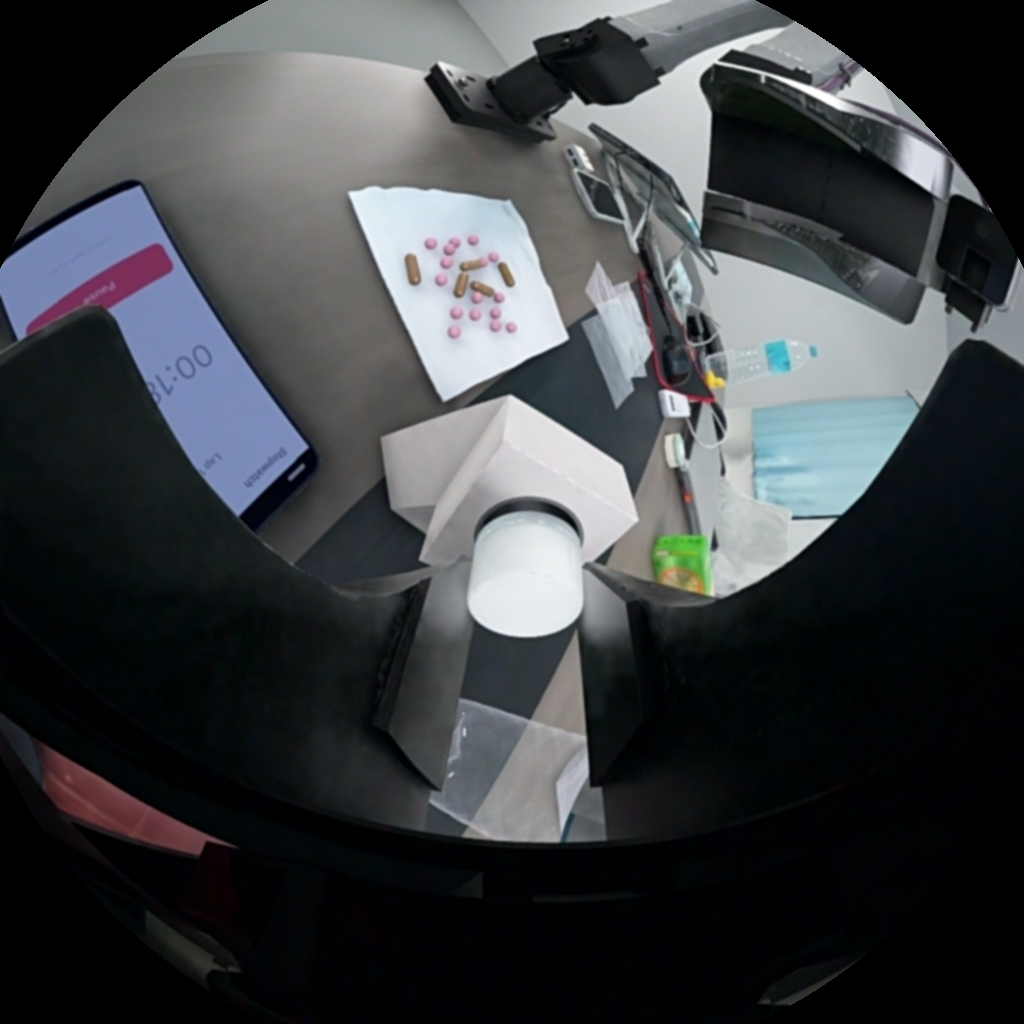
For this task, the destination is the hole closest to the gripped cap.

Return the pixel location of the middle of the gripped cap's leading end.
(527, 551)
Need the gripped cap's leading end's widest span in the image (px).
106
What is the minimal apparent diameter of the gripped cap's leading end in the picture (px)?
73
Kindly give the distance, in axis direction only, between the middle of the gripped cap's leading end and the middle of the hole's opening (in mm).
8
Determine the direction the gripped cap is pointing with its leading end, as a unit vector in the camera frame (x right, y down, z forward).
[0.06, -0.66, 0.75]
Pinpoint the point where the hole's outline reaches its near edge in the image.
(530, 499)
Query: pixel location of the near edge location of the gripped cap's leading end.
(529, 510)
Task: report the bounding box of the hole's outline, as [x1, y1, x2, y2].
[478, 500, 579, 574]
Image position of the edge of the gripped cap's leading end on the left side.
(473, 549)
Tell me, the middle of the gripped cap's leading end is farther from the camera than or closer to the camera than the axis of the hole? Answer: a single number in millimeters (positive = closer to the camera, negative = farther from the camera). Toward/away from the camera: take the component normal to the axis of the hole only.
3
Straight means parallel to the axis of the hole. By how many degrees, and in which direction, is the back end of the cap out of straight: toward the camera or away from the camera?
2°, away from the camera
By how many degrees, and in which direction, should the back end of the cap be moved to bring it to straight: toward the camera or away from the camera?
2°, toward the camera
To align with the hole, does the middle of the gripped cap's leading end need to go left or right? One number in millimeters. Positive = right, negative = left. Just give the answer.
0
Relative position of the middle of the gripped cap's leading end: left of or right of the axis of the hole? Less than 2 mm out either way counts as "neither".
neither
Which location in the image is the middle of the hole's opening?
(528, 540)
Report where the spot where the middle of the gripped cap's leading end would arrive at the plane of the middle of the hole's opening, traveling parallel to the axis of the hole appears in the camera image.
(528, 532)
